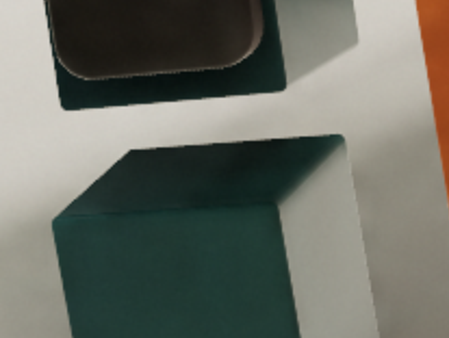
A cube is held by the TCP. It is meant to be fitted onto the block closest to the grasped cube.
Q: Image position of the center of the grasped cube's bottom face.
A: [212, 79]

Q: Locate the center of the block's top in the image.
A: [198, 174]

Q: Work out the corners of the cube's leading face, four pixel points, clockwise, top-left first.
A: [58, 113], [143, 66], [362, 46], [286, 93]

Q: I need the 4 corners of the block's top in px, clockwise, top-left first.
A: [46, 219], [126, 147], [347, 130], [276, 203]

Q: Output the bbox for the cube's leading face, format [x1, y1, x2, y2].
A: [58, 46, 362, 113]

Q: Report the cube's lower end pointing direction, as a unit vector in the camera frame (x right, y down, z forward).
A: [0.15, 0.97, 0.16]

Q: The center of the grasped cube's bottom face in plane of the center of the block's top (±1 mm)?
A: no

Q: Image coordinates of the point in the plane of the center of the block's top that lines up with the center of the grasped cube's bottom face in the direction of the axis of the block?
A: [227, 167]

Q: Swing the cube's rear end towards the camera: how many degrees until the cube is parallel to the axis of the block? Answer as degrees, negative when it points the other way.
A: 5.1

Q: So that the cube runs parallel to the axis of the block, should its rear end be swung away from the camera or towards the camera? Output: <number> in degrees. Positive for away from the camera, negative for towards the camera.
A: -5.1

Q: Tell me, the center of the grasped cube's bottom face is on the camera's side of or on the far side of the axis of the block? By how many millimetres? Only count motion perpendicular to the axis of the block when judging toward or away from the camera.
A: far side, 0.9 mm

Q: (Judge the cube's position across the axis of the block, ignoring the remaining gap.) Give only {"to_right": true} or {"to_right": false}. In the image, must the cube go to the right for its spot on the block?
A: {"to_right": false}

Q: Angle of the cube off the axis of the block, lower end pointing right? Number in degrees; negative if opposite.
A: -1.2

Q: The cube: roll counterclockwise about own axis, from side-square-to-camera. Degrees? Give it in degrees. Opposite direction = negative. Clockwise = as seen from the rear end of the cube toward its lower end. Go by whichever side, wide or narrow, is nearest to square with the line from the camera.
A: -21.3
